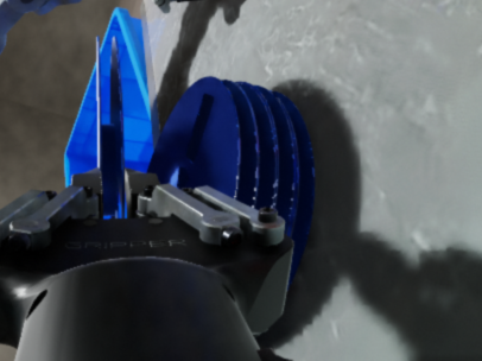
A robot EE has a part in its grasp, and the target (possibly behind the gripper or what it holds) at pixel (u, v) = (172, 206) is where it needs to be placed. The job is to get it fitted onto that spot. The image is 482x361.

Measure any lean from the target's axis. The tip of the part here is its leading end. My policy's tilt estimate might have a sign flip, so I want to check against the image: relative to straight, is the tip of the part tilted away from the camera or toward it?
The tip is tilted toward the camera.
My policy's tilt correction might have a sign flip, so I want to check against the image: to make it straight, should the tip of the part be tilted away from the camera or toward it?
The tip should be tilted away from the camera.
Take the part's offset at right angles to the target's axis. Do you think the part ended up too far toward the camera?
No
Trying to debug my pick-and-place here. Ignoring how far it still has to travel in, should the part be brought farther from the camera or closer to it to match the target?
Closer
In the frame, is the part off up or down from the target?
up
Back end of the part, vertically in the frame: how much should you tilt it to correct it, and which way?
15°, up
